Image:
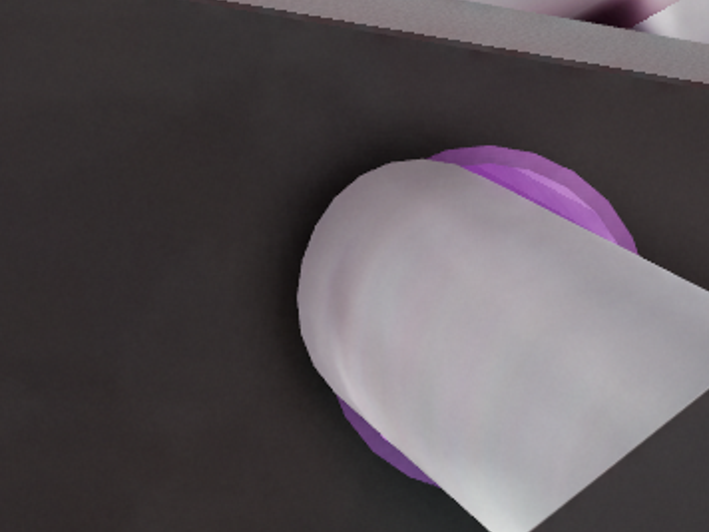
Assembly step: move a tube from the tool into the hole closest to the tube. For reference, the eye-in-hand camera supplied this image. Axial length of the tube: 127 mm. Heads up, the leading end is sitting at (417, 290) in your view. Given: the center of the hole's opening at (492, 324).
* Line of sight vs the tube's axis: 26°
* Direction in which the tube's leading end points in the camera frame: [-0.37, -0.30, 0.88]
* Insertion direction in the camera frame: [-0.30, -0.29, 0.91]
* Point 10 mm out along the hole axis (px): (538, 360)
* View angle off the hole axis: 25°
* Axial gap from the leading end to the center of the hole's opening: 2.9 mm
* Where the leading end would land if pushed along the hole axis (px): (405, 280)

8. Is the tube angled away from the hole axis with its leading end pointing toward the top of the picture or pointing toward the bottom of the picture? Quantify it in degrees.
Up, 1°

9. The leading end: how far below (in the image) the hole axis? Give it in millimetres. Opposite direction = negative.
-4.1
